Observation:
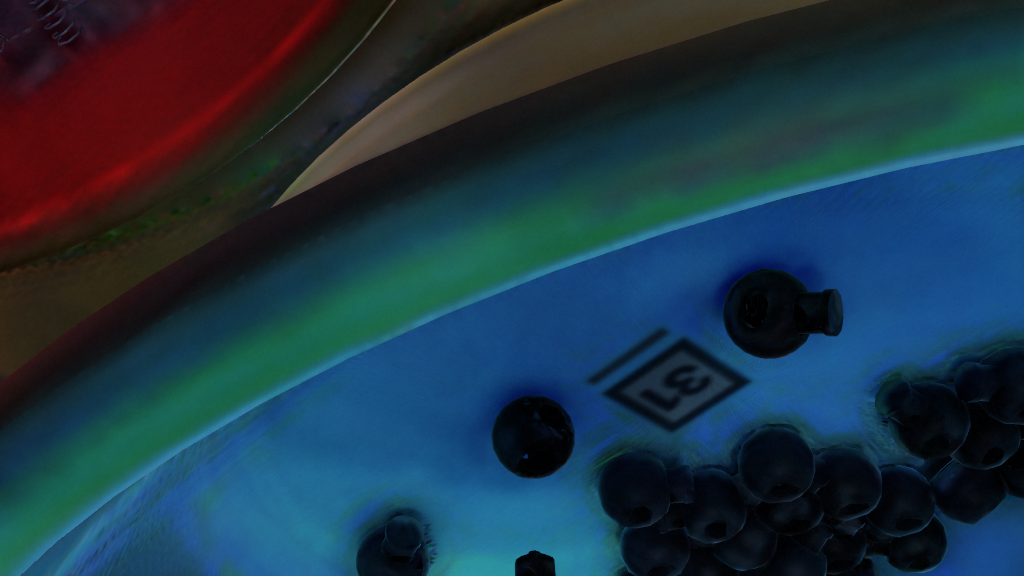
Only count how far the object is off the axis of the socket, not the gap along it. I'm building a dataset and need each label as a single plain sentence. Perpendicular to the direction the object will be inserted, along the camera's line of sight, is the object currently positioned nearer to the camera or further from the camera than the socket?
It is positioned further from the camera.
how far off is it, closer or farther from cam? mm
farther, 5 mm
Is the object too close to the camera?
No.
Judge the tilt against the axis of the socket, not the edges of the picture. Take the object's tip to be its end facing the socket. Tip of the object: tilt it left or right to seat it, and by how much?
Left by 6°
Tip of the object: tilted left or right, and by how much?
Right by 6°
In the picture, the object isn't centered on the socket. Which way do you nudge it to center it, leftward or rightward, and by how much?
Rightward, 4 mm
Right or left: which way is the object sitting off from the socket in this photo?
left
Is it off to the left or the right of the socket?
left
